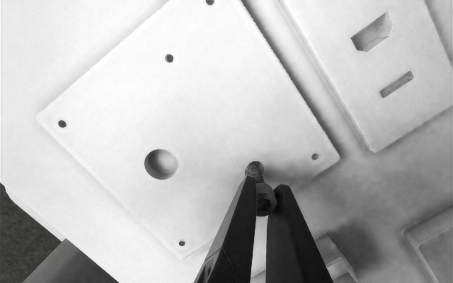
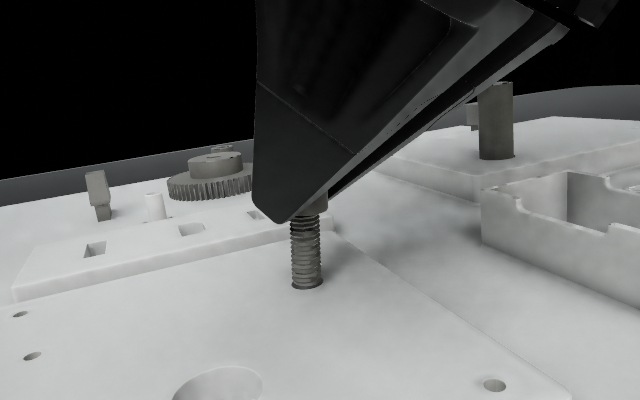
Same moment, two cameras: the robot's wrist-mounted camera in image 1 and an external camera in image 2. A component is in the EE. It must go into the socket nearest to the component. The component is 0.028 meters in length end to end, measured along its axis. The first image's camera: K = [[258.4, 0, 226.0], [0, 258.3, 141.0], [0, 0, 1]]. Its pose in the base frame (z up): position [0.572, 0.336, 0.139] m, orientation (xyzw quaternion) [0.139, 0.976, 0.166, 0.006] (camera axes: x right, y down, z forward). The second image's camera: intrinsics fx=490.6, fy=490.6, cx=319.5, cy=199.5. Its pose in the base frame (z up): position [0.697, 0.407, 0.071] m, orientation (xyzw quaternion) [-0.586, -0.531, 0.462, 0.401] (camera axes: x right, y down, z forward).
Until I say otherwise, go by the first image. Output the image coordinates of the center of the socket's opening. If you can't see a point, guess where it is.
(255, 169)
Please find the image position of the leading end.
(252, 171)
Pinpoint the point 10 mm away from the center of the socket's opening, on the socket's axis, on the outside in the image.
(258, 177)
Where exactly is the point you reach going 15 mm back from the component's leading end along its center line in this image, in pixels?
(257, 187)
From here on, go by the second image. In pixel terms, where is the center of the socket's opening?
(307, 282)
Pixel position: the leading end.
(306, 280)
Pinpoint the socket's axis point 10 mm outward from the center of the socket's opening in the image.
(302, 248)
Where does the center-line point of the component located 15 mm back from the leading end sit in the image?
(304, 228)
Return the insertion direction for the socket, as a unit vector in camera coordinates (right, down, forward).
[0.12, 0.96, 0.25]
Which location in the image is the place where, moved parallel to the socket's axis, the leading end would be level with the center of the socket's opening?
(307, 285)
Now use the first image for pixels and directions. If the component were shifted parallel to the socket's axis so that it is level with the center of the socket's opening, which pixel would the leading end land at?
(251, 170)
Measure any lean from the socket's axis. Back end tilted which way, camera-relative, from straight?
Away from the camera.
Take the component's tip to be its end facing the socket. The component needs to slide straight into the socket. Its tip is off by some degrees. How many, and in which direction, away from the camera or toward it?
5 degrees, toward the camera.
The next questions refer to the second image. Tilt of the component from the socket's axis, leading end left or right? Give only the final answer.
Left
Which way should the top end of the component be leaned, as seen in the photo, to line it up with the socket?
Left
